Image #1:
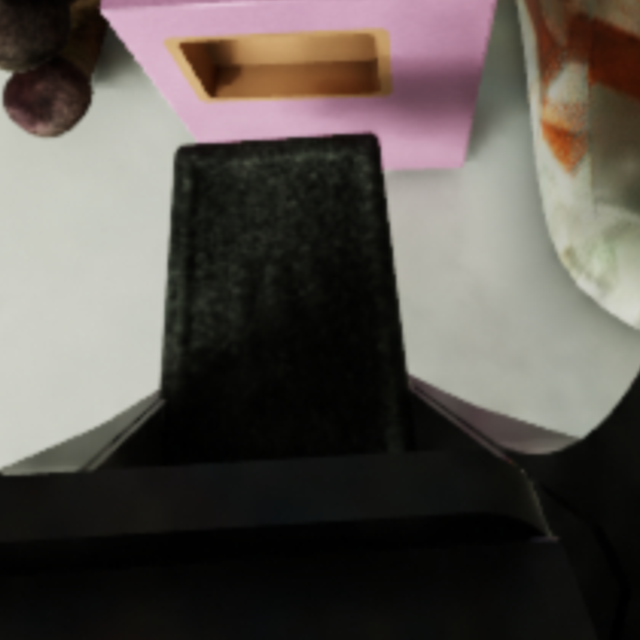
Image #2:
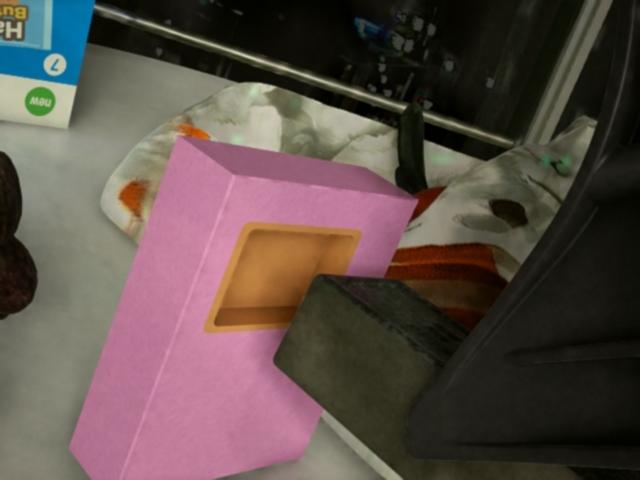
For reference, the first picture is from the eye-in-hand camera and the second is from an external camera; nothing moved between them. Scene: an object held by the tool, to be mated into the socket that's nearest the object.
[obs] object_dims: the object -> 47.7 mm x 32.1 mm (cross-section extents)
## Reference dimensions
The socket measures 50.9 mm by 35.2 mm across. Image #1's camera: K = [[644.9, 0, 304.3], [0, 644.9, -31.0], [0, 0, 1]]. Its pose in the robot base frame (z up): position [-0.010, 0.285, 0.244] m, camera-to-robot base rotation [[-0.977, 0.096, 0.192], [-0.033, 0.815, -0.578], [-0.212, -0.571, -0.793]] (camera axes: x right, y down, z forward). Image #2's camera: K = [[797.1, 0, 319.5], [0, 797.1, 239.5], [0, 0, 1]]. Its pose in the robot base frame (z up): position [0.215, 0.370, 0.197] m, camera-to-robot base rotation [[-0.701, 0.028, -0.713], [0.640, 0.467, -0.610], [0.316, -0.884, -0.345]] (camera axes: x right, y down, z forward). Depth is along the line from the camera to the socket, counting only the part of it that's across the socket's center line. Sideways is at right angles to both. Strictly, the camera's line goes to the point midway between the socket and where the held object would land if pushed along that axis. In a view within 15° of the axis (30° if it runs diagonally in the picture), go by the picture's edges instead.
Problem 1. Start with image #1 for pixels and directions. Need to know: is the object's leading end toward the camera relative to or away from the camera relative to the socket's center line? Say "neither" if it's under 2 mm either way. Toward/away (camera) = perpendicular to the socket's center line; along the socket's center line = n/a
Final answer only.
neither
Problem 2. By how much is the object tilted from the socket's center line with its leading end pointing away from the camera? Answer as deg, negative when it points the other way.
-1
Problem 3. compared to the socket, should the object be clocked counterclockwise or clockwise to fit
counterclockwise
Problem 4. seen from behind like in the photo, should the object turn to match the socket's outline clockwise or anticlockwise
anticlockwise
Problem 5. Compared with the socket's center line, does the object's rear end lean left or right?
Right
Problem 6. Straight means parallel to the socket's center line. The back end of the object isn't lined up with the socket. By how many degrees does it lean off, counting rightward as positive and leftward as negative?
+4°
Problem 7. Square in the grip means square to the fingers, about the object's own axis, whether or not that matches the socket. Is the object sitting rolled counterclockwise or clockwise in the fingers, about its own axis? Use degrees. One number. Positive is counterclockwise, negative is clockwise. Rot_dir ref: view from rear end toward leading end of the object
4
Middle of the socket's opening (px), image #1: [284, 69]
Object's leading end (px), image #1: [281, 157]
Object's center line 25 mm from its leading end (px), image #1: [284, 265]
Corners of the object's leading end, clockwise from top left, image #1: [173, 142], [378, 128], [372, 170], [198, 181]
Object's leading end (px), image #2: [336, 316]
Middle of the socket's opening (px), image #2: [287, 278]
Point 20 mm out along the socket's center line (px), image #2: [326, 309]
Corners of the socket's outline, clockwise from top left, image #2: [250, 228], [355, 235], [318, 321], [211, 326]
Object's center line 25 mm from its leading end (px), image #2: [394, 362]
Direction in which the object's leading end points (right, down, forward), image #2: [-0.68, -0.49, 0.54]
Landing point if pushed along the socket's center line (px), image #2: [288, 278]
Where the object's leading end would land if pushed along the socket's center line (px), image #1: [285, 68]
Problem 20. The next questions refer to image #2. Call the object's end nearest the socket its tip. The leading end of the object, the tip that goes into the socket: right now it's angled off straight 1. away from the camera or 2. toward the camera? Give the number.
2
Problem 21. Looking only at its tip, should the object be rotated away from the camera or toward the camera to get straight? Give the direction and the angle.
Away from the camera, 4°
